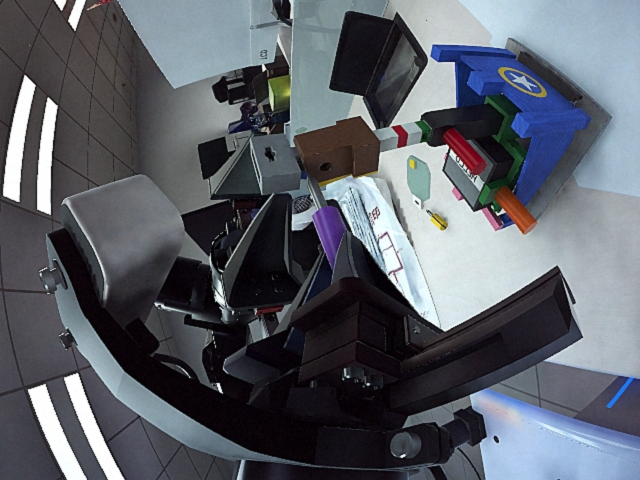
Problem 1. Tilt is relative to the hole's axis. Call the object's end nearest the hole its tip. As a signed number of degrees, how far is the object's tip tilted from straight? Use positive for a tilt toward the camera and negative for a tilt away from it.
+4°
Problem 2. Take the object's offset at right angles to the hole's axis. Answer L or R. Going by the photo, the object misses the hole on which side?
L
